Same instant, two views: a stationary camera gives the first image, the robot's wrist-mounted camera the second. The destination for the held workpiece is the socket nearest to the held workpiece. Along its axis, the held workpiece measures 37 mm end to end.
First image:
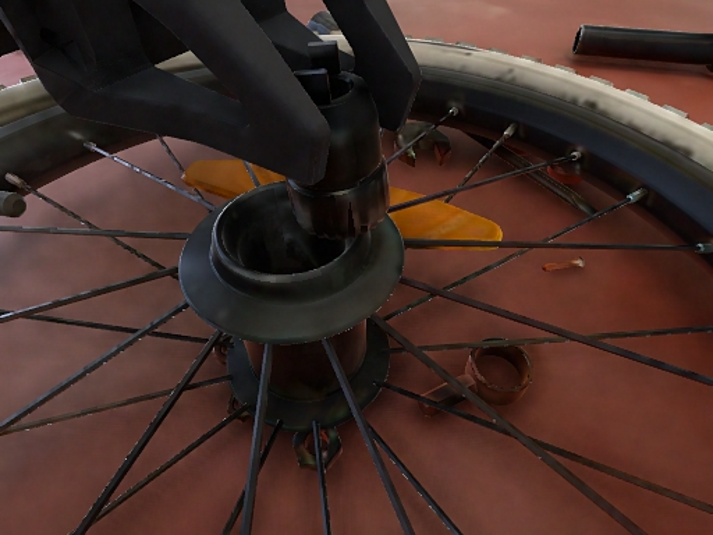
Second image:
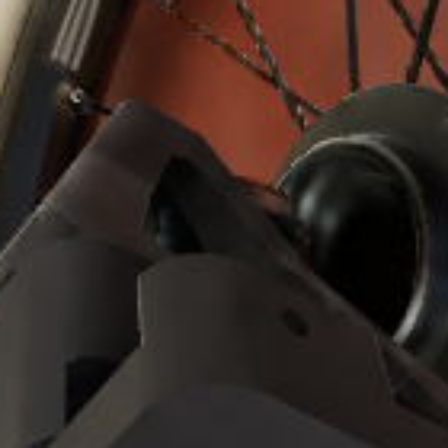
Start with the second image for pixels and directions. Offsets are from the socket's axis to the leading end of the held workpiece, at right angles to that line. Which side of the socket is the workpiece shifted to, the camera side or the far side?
The far side, 13.4 mm.
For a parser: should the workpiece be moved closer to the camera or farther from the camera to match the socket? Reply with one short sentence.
It should be moved closer to the camera.
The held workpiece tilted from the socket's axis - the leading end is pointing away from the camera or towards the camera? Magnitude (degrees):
Away, 6°
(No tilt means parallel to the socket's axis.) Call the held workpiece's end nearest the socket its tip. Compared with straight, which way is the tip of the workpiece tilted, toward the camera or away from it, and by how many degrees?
Away from the camera, 6°
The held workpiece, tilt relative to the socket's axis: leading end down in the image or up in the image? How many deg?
0°
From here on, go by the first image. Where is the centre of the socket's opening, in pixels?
[289, 222]
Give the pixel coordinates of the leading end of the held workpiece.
[343, 211]
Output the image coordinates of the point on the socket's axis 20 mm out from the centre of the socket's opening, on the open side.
[278, 152]
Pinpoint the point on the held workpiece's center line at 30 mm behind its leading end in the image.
[322, 92]
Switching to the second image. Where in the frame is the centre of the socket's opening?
[331, 258]
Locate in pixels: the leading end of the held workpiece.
[259, 256]
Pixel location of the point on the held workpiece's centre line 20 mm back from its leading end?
[170, 239]
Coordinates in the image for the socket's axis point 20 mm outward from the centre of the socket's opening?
[231, 238]
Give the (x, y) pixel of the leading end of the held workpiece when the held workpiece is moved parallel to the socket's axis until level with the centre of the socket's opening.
[273, 258]
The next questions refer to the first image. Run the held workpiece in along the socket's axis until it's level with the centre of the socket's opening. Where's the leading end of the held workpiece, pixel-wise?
[343, 220]
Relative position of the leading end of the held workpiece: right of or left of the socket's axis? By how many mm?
Right, 13.5 mm
